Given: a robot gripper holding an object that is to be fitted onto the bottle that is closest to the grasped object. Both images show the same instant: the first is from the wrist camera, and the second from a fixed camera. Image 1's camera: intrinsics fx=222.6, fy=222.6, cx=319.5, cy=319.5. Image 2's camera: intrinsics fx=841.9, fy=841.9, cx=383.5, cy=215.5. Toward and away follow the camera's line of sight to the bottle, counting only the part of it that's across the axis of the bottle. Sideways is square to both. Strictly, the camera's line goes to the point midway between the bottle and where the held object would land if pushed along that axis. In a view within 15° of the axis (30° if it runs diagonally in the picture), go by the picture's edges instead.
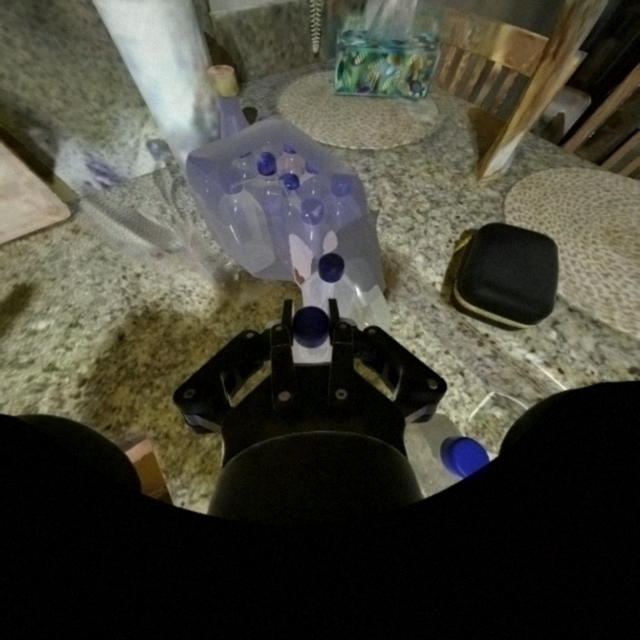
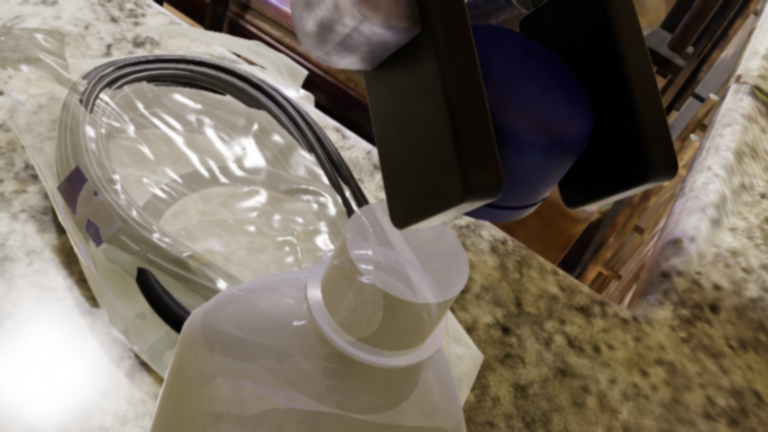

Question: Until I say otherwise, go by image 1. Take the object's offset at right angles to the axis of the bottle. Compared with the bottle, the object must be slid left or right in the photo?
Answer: Right
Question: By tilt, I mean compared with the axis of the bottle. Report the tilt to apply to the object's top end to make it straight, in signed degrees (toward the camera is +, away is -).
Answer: +4°
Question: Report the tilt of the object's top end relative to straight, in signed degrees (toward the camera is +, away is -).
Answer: -4°
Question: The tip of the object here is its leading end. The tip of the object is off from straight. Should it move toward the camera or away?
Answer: away
